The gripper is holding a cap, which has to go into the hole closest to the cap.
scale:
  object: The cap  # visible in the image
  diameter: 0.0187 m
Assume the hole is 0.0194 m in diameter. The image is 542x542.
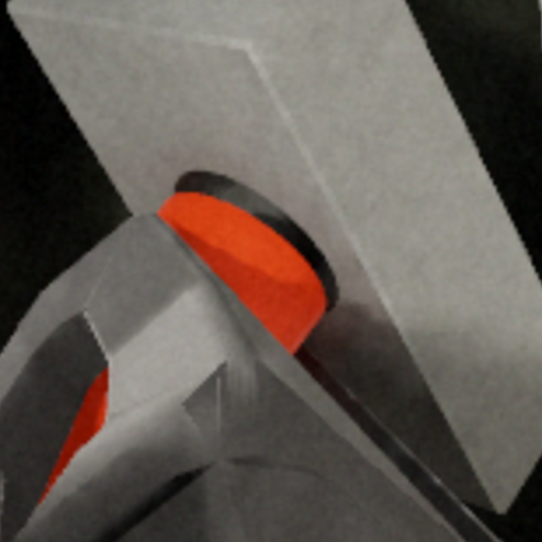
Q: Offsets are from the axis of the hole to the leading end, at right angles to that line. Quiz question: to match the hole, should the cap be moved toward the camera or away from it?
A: Toward it
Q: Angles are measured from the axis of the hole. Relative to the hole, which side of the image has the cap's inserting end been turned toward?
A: Left
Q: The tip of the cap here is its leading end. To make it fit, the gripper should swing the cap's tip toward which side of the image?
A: Right
